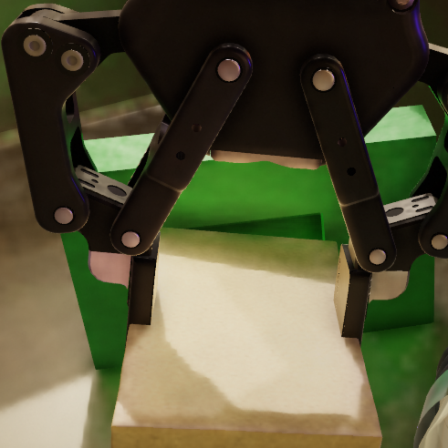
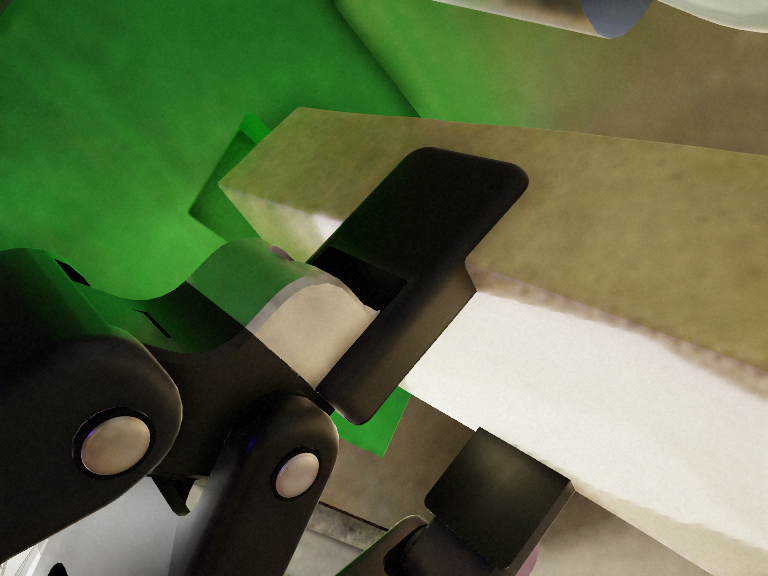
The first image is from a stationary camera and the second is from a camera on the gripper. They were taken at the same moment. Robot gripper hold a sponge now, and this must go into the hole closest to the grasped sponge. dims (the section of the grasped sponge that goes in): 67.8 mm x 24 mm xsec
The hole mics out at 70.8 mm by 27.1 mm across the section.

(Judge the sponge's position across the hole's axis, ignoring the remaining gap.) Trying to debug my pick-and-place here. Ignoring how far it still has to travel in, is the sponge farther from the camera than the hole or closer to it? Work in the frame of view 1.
Closer
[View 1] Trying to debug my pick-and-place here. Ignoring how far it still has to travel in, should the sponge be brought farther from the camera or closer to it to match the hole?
Farther
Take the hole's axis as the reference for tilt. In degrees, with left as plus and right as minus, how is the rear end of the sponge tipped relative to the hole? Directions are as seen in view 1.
+2°
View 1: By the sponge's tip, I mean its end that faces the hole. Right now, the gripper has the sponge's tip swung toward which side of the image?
Right
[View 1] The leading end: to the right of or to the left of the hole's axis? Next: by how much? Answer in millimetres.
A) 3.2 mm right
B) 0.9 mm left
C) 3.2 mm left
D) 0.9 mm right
A
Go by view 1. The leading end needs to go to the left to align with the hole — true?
yes
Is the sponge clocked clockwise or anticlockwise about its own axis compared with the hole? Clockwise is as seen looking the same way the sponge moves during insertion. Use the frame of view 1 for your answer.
clockwise
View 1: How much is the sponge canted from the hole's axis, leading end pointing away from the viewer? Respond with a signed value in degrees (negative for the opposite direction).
8
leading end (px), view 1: (241, 261)
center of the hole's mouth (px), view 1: (232, 252)
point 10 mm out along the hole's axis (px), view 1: (233, 268)
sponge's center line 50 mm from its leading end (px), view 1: (242, 337)
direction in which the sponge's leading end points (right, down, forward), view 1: [-0.12, -0.41, 0.91]
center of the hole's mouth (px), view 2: (322, 246)
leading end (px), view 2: (335, 254)
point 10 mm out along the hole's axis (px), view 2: (348, 250)
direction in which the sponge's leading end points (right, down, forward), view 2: [-0.66, -0.29, 0.69]
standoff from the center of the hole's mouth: 10.3 mm
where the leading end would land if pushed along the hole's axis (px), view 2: (308, 249)
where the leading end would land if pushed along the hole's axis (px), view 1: (240, 245)
